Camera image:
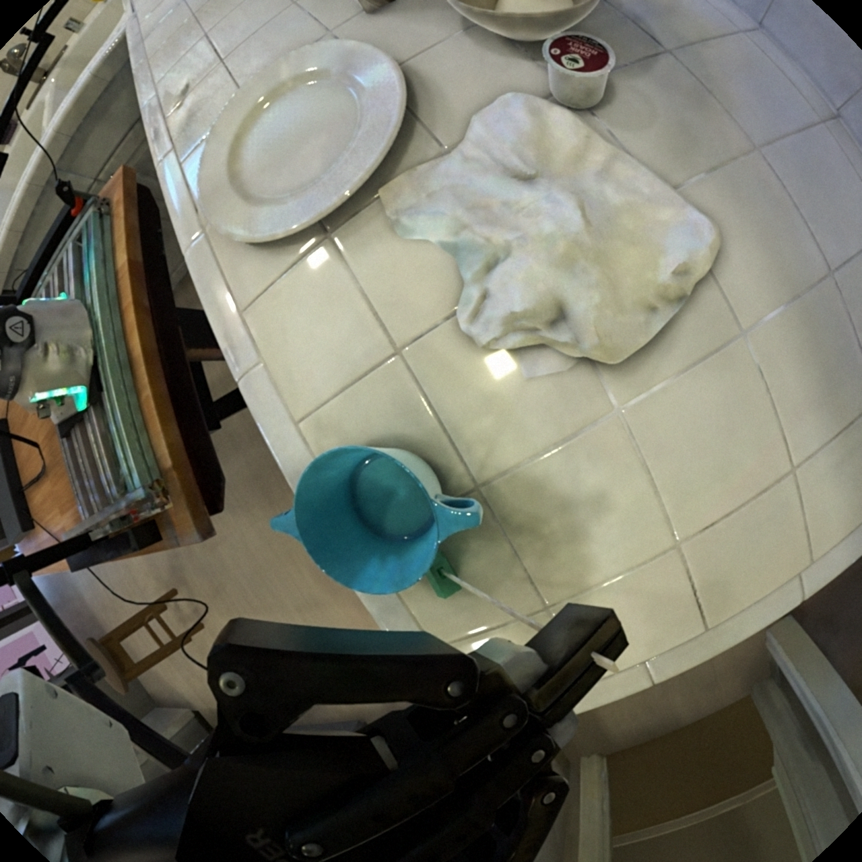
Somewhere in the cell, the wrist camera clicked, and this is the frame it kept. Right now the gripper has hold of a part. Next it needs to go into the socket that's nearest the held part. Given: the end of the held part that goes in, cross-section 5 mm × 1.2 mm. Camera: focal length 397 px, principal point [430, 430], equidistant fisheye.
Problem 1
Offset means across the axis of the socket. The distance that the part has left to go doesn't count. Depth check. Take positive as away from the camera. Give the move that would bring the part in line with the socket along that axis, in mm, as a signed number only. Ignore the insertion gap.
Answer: +1.5

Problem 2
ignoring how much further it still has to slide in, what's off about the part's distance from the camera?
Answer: it's too close

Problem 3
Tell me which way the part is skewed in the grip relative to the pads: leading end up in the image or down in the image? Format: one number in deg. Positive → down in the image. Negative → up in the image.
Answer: 0

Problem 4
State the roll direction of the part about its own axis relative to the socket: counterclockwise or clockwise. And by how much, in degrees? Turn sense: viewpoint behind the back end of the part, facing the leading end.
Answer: Hard to tell from this view: probably between 4° clockwise and 31° counterclockwise. A closer look or another angle would help.

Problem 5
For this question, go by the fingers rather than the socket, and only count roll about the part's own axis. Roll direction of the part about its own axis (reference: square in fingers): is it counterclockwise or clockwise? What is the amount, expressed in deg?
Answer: Can't tell exactly from this view: somewhere between 29° clockwise and 6° counterclockwise. A closer look or another angle would help.

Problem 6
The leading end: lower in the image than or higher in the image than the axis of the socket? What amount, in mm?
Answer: 0.9 mm higher

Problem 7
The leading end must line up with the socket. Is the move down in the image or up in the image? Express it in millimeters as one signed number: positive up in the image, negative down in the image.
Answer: -0.9

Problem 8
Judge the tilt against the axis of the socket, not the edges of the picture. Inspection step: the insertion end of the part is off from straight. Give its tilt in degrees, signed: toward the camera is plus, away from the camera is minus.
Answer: -4°

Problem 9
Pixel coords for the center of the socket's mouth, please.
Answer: [442, 573]

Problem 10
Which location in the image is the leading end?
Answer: [443, 571]

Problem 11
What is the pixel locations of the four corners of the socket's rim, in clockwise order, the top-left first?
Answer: [436, 569], [442, 565], [448, 576], [442, 580]

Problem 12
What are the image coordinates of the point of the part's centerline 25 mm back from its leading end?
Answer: [453, 578]

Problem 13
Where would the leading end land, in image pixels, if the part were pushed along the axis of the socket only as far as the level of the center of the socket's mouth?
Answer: [440, 571]

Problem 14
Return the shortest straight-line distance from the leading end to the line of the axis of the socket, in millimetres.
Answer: 1.8
